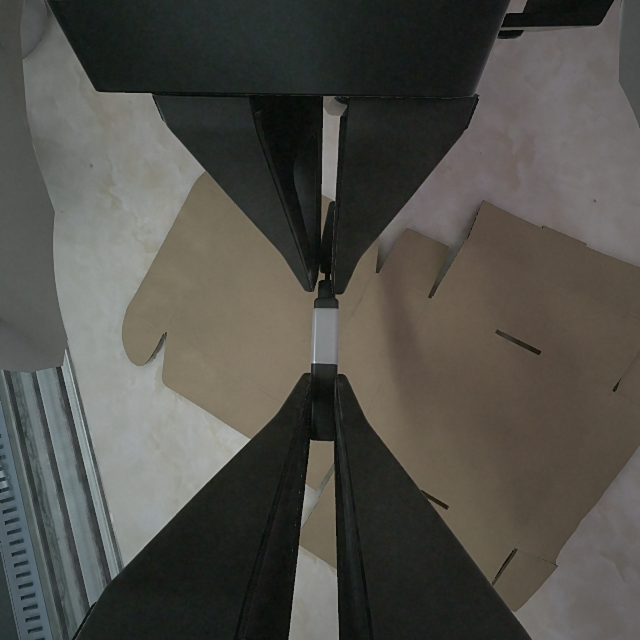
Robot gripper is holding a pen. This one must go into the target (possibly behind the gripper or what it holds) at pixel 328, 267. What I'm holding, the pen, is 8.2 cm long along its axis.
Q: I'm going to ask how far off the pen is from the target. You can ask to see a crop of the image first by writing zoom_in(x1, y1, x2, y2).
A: zoom_in(270, 220, 370, 320)
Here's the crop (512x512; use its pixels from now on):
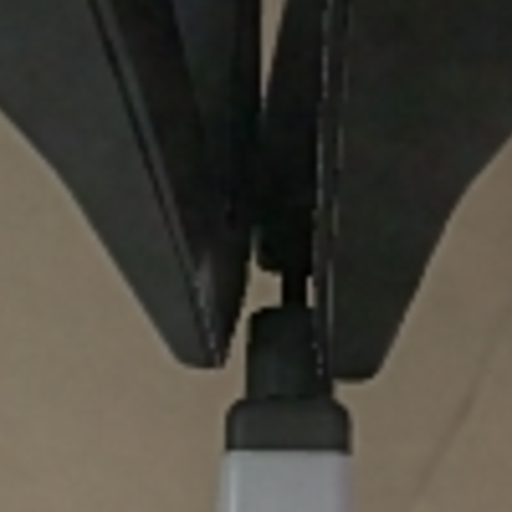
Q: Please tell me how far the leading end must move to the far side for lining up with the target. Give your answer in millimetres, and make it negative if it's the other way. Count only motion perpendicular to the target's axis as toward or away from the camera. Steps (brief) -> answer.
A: Leading end at [295, 263], target at [301, 245]
Gap along the axis ≈ 2.0 mm
Pushed straight in, it lands at [298, 247]
Its miss has a component of 2.1 px to the far side
Scale that way ≈ 5.03 px/mm
Offset = 2.1 / 5.03 = 0.4 mm
So: -0.4
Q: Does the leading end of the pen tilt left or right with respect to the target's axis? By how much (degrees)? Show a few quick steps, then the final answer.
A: Leading end at [295, 263]
20 mm back along its center line: [289, 443]
If it were straight, that would be at [262, 435]
The difference has a component of 28.2 px right
At about 9.87 px/mm, that's 28.2 / 9.87 = 2.9 mm
Its tail end leans asin(2.9 / 20) = 8° that way, so its leading end points left
So: left, 8°
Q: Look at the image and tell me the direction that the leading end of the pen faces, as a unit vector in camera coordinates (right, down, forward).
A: [0.04, -0.97, 0.24]
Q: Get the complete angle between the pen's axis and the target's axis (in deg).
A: 9°
